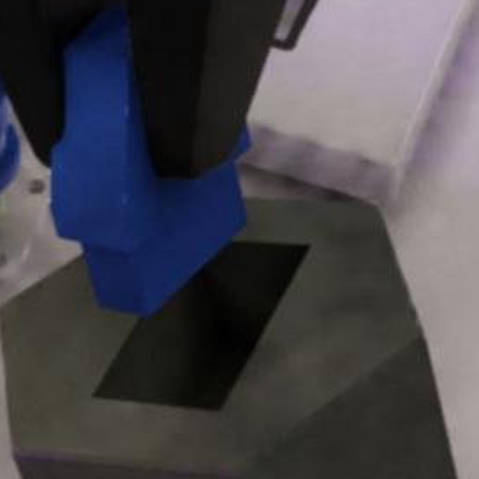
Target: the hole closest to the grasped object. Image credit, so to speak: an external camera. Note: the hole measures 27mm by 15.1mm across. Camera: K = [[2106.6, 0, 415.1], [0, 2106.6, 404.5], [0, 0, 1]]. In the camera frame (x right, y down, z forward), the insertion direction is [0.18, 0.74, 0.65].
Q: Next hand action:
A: Swing the grasped object's back end 3 degrees left and 5 degrees towards the camera, pivoting on its leading end. Twist it 10 degrees counterclockwise, as seen from its back end. Then slide it straight in.

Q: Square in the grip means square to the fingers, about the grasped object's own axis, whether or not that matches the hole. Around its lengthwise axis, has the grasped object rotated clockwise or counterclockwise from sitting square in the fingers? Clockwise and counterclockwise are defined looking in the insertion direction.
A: clockwise

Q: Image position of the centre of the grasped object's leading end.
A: (174, 263)

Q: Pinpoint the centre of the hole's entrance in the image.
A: (202, 320)

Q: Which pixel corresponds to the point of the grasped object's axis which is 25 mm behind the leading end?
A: (120, 44)

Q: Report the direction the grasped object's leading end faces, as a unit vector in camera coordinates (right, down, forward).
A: [0.14, 0.80, 0.58]

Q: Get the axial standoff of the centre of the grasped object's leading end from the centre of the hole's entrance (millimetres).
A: 8.8 mm

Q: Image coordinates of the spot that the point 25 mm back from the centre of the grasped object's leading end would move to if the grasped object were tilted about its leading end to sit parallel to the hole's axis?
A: (108, 57)

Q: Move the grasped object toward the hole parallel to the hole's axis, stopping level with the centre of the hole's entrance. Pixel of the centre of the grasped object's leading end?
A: (195, 329)

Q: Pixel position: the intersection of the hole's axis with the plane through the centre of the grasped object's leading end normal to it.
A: (181, 254)

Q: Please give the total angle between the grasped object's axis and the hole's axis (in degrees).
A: 6 degrees
